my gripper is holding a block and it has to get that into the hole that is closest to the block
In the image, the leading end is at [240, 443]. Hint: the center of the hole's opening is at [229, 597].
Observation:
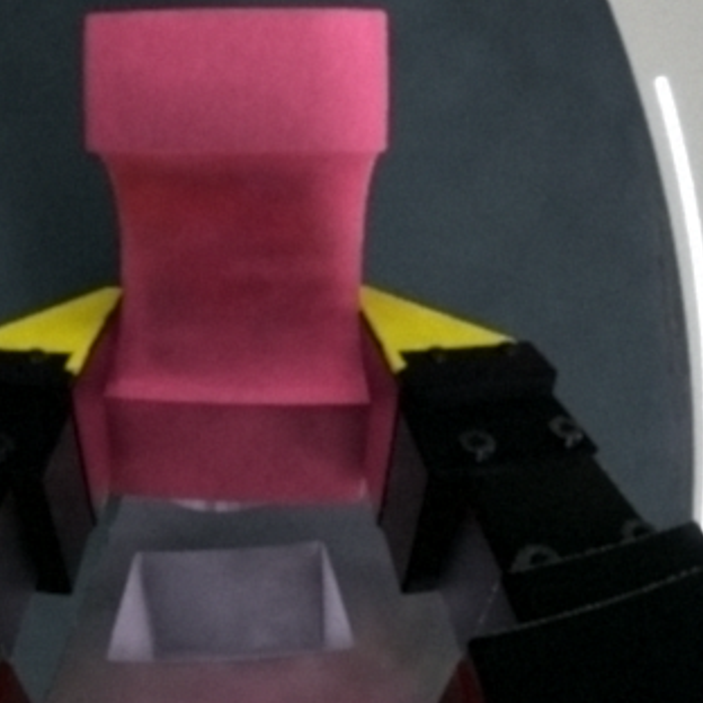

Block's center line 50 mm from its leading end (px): [240, 187]
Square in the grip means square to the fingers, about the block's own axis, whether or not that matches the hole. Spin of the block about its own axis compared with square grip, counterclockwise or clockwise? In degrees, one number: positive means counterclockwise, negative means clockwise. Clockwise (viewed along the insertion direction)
-3
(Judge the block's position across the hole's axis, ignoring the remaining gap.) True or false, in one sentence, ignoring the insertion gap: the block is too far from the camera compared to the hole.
True, it is too far from the camera.
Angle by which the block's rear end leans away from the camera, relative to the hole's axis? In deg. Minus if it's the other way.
-11
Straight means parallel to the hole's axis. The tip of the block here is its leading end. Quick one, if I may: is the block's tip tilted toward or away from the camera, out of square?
Away
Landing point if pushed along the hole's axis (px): [252, 589]
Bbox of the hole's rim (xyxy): [105, 541, 355, 660]
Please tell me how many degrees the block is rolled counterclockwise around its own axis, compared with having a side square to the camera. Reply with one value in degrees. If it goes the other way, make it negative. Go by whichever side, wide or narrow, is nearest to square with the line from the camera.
-3
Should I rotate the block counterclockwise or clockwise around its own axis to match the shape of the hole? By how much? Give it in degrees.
Counterclockwise, 4 degrees
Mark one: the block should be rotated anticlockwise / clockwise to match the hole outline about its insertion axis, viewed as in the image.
anticlockwise
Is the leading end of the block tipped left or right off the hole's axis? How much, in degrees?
Left, 4 degrees
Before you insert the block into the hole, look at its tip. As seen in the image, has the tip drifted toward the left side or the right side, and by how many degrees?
The left side, 4 degrees
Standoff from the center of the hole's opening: 35.8 mm
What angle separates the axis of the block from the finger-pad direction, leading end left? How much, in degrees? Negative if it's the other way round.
0
